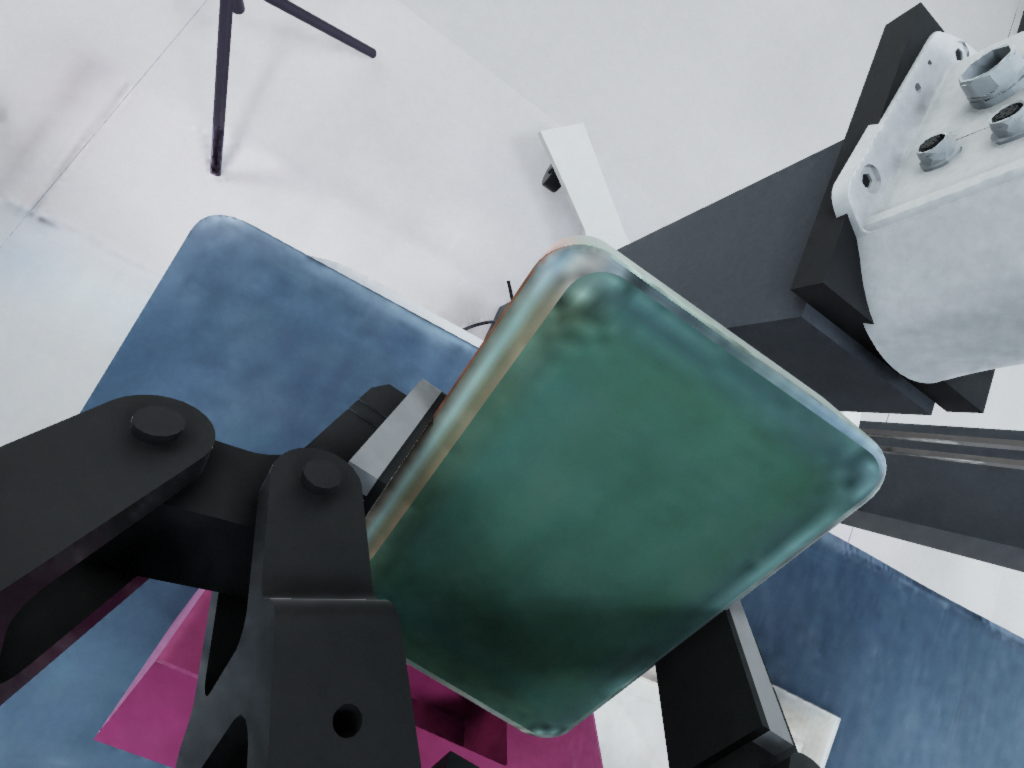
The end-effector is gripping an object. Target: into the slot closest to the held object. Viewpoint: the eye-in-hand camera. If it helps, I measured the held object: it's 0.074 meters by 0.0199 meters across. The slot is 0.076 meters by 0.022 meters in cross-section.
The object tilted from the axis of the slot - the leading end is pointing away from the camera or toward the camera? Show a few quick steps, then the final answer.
If it were straight, the object would be seen about 47° from end-on
It's seen about 40° from end-on
Its back end leans 47 - 40 = 7° toward the camera, so its leading end points away from the camera
Answer: away

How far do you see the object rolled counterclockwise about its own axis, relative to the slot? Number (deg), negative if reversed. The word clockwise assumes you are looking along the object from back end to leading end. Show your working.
Across its leading end, its midline runs from (339, 584) to (538, 703)
Matched to the slot, that would run from (330, 600) to (539, 684)
So it's rolled about 9° clockwise
Answer: -9

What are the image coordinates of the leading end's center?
(441, 645)

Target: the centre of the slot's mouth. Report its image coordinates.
(404, 676)

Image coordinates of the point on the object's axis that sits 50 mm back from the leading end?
(545, 532)

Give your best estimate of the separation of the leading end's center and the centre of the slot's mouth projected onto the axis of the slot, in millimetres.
17.3 mm

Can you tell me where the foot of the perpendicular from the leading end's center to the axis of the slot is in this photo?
(440, 644)

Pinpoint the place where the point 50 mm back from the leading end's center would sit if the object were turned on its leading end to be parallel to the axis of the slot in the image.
(564, 535)

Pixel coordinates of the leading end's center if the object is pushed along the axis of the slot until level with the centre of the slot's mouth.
(405, 677)
